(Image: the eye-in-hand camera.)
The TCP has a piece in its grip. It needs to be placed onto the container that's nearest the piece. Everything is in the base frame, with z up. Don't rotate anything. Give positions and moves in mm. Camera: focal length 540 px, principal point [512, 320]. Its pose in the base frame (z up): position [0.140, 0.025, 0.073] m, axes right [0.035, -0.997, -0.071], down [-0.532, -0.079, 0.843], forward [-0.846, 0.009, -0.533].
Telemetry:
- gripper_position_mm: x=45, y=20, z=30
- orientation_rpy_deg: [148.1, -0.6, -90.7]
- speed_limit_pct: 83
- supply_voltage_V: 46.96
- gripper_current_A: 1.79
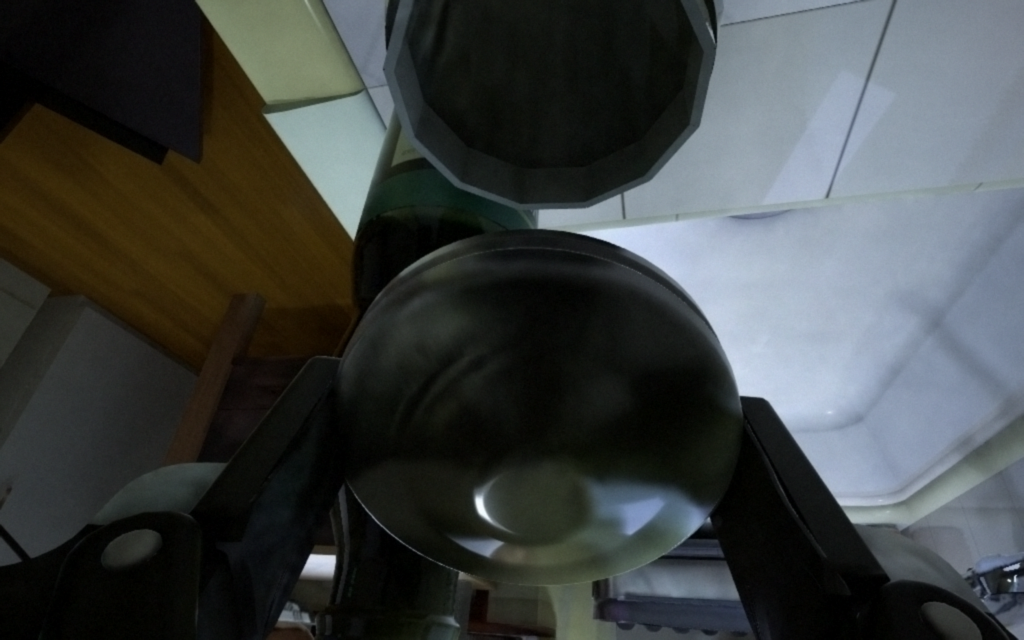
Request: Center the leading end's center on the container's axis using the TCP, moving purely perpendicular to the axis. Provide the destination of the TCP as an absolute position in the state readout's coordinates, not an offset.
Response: x=72, y=22, z=30
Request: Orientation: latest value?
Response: [148.1, -0.6, -90.7]
